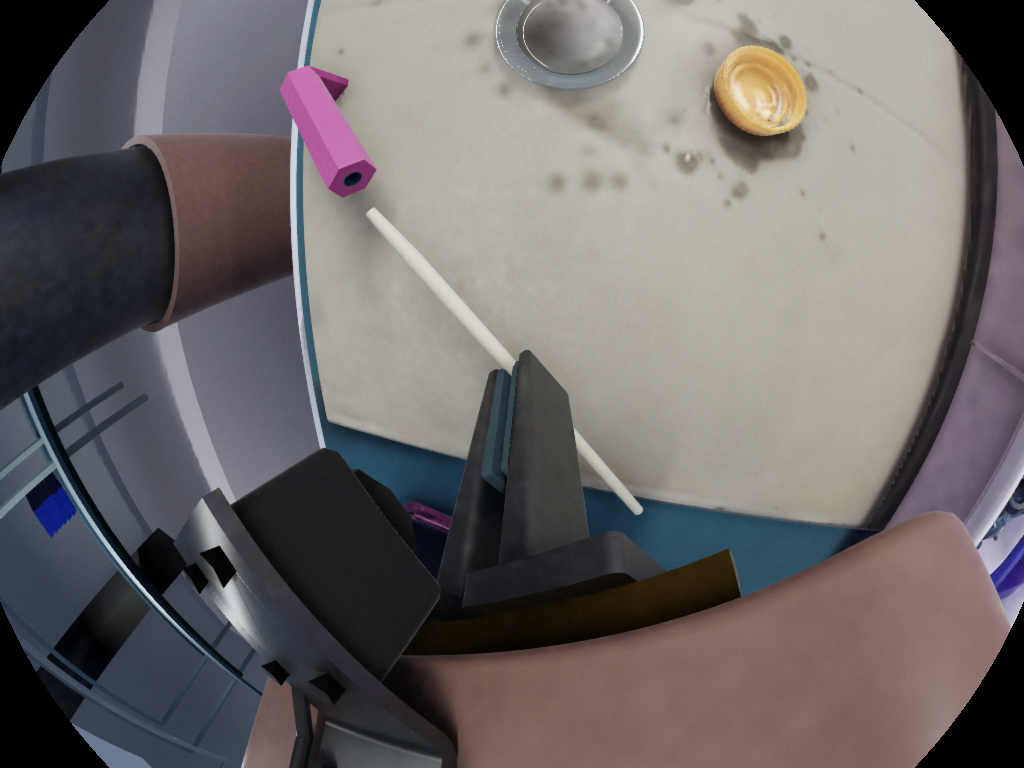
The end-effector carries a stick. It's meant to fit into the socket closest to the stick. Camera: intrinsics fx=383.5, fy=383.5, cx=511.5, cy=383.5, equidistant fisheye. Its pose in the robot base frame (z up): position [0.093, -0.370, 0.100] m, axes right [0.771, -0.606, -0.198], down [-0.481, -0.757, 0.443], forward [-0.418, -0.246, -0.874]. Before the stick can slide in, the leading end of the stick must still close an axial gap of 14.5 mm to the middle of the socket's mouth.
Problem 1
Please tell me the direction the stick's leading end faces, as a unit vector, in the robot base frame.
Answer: [0.02, 0.98, 0.17]
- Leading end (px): (369, 210)
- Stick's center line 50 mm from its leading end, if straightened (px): (458, 361)
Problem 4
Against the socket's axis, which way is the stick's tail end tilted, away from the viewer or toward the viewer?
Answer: Away
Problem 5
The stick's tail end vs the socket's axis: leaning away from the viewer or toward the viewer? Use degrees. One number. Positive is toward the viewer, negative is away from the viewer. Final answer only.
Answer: -23
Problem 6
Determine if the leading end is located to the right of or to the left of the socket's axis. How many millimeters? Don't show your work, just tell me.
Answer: 0 mm
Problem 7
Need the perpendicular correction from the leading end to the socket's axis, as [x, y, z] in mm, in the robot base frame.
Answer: [-0.5, -0.4, -1.5]
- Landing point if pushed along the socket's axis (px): (350, 176)
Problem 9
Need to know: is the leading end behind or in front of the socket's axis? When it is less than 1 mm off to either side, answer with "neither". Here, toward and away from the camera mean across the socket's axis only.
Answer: In front
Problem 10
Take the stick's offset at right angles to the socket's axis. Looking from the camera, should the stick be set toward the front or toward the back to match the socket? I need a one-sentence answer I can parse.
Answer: It should be set toward the back.
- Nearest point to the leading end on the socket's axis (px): (371, 212)
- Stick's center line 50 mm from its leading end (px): (483, 336)
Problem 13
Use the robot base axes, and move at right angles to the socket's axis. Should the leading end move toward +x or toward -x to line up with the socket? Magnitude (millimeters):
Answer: -x, 1 mm
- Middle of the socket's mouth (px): (352, 179)
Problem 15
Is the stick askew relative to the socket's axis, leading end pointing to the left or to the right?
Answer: Left
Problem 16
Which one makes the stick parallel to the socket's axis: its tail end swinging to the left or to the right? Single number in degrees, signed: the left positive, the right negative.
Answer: 12
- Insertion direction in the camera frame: [-0.53, -0.85, 0.00]
